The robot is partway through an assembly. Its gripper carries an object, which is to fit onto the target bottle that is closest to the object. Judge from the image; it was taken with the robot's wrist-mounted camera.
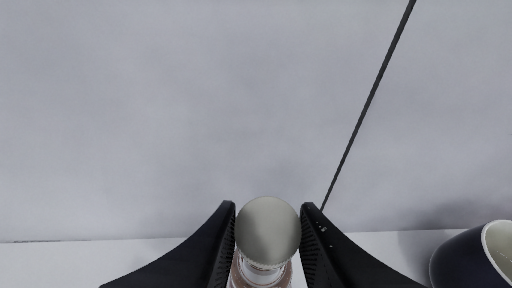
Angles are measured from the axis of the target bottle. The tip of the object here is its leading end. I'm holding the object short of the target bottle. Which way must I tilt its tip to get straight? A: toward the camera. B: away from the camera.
A

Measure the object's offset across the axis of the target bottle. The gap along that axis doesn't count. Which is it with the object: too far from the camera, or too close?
Too far from the camera, 4 mm.
